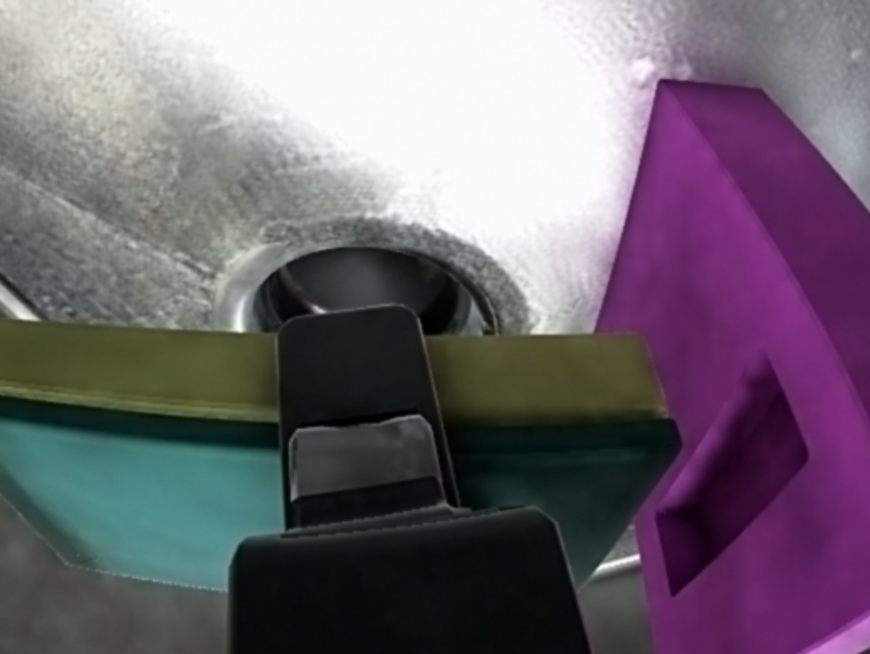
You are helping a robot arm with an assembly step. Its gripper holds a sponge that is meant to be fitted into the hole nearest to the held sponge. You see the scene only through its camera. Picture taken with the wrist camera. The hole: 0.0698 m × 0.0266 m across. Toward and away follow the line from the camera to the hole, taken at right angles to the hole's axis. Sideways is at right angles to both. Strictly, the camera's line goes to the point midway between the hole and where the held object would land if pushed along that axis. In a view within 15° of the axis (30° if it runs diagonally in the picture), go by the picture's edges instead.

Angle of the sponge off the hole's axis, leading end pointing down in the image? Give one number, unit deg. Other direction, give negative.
-0.5
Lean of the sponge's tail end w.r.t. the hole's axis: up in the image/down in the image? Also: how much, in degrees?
down, 0.5°
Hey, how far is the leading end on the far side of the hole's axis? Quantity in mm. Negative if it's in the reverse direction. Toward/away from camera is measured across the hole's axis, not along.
-3.5
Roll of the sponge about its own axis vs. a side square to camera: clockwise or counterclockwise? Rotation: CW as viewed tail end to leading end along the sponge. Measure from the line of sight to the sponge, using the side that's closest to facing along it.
counterclockwise
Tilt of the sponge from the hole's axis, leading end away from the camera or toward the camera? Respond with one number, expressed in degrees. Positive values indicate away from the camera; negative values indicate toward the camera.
0.5
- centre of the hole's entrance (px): (715, 492)
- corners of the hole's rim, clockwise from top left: (761, 339), (810, 457), (671, 601), (653, 511)
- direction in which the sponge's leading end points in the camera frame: [1.00, 0.00, -0.07]
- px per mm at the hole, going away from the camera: 2.1
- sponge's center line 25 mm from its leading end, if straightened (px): (492, 490)
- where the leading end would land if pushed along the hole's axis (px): (721, 473)
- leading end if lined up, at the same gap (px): (608, 503)
